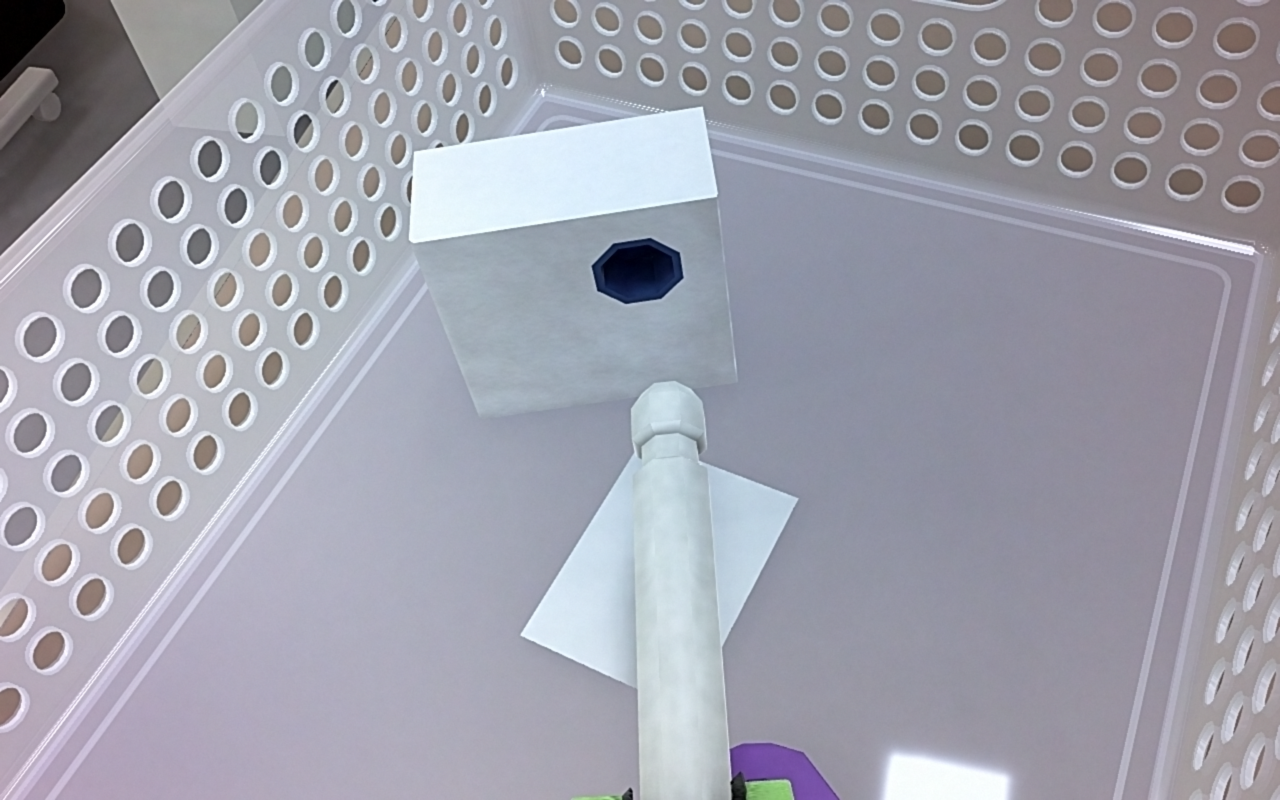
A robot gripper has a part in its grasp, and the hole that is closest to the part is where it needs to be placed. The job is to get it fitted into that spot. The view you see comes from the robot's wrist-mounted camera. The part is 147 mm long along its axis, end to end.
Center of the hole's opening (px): (638, 272)
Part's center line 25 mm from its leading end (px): (673, 518)
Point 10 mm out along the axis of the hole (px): (642, 310)
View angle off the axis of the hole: 46 degrees
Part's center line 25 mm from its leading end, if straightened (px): (681, 520)
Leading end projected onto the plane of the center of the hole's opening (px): (650, 252)
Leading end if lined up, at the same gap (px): (653, 415)
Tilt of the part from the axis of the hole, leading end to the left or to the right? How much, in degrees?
3 degrees right
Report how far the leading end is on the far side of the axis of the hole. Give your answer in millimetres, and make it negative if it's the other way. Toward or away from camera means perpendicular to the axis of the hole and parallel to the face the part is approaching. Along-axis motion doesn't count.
-4.9
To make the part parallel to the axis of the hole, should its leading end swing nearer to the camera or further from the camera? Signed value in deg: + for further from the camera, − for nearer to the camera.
-2
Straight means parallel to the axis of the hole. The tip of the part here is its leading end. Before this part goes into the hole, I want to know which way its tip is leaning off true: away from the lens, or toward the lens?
Away from the lens
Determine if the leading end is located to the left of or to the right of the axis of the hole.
Right
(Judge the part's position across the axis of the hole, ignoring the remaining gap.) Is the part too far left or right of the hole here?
right
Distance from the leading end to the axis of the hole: 5.6 mm
